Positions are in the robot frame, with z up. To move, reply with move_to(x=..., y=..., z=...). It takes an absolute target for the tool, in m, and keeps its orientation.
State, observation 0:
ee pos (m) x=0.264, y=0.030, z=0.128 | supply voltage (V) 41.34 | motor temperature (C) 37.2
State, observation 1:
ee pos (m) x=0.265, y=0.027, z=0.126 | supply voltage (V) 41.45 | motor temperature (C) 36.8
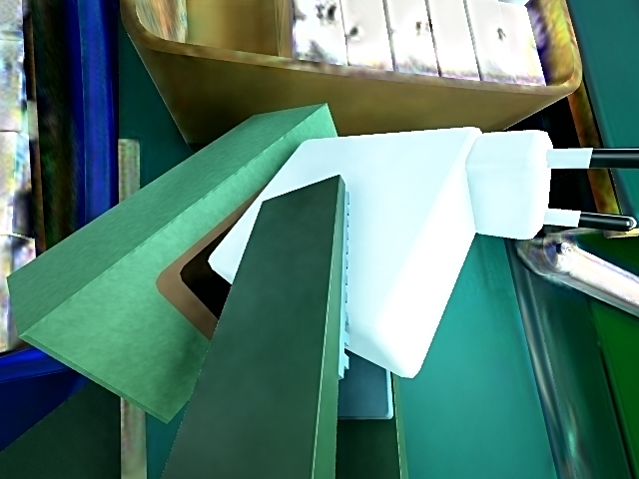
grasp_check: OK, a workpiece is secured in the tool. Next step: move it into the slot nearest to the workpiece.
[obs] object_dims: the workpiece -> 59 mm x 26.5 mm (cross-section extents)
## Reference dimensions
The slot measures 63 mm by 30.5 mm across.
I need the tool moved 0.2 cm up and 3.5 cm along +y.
move_to(x=0.265, y=0.062, z=0.128)
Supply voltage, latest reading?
41.45 V
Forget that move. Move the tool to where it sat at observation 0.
move_to(x=0.264, y=0.030, z=0.128)
